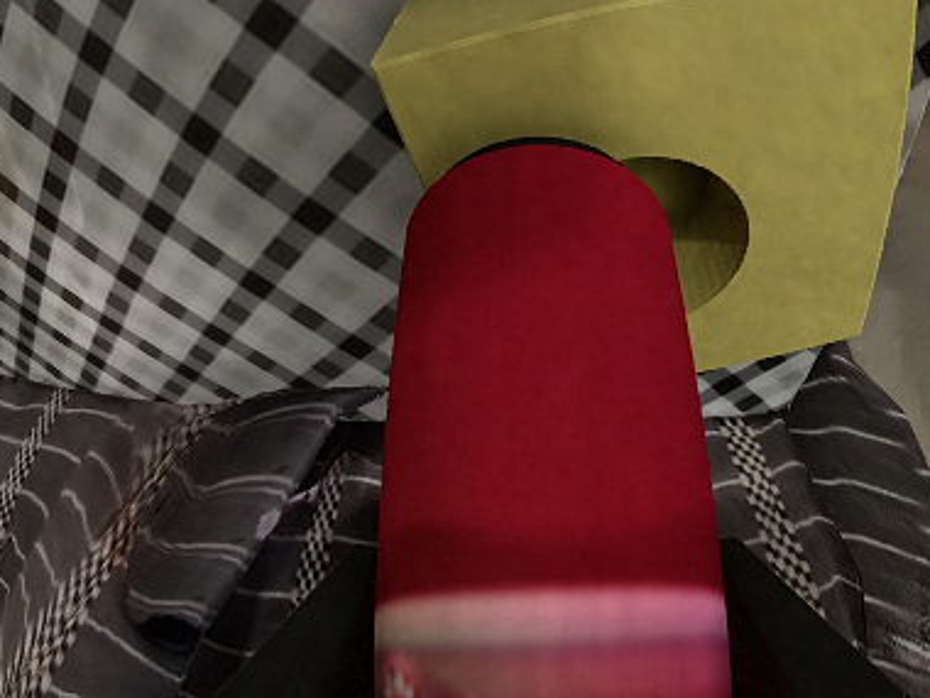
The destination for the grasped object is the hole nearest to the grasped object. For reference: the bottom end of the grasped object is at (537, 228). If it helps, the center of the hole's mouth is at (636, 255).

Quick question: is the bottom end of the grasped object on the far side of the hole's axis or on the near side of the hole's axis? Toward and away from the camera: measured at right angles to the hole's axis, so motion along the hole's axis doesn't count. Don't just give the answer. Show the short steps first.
Leading end at (537, 228), hole at (636, 255)
Gap along the axis ≈ 2.6 mm
Pushed straight in, it lands at (536, 220)
Its miss has a component of 47.3 px to the near side
Scale that way ≈ 3.57 px/mm
Offset = 47.3 / 3.57 = 13.2 mm
Answer: Near side
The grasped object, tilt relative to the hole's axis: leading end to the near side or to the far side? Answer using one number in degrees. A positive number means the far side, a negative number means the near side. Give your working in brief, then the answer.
If it were straight, the grasped object would be seen about 41° from end-on
It's seen about 42° from end-on
Its tail end leans 42 - 41 = 1° to the far side, so its leading end points to the near side
Answer: -1
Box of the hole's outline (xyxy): [518, 156, 749, 330]
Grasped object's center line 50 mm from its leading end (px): (545, 464)
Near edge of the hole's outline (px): (630, 157)
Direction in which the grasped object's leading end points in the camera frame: [-0.02, -0.67, 0.75]
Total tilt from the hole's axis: 1°
